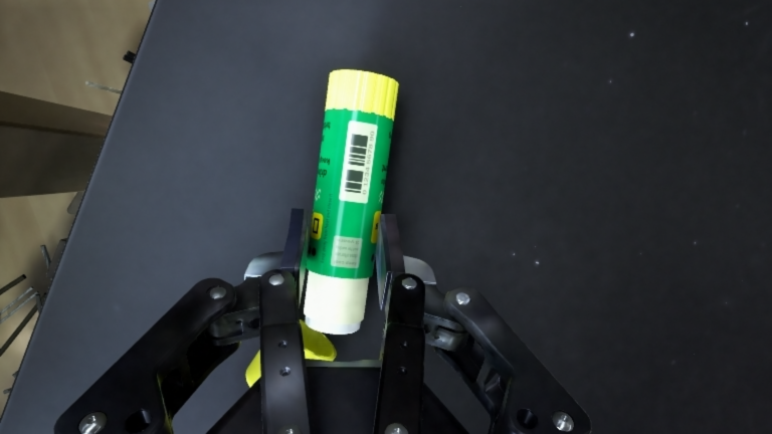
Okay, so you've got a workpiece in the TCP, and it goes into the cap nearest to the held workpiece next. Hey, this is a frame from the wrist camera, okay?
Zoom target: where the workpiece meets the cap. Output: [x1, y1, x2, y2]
[190, 34, 590, 434]
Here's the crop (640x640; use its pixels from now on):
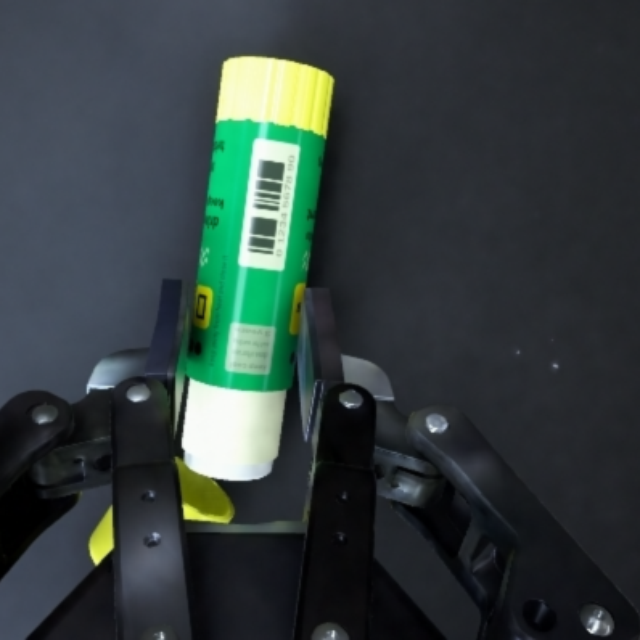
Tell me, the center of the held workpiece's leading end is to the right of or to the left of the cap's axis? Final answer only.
right
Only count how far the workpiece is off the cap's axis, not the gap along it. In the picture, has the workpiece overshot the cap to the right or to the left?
It has overshot to the right.
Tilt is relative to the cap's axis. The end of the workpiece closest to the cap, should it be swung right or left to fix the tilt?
It should be swung left.
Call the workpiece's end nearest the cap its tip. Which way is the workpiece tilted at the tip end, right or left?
Right
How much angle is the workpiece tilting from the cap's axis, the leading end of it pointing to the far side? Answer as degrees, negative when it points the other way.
3
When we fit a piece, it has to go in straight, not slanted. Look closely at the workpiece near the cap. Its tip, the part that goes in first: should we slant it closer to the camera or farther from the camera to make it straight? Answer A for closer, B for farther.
A
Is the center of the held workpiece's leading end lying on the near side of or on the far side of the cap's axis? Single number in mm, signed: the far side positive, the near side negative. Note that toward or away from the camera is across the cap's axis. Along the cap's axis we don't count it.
-3.7
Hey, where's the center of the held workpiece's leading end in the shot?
(227, 465)
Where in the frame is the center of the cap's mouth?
(190, 484)
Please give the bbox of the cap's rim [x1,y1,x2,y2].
[148, 454, 229, 515]
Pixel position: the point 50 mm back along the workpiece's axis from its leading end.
(250, 290)
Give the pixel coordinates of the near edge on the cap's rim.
(179, 498)
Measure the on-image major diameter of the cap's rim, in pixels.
95 px
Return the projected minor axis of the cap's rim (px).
33 px
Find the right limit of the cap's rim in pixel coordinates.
(229, 512)
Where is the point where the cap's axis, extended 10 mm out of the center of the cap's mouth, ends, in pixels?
(209, 455)
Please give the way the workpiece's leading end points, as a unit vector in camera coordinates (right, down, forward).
[-0.14, 0.99, 0.07]
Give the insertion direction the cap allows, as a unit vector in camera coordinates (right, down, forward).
[-0.57, 0.82, 0.04]
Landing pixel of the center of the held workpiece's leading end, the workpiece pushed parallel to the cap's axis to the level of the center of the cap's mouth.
(204, 499)
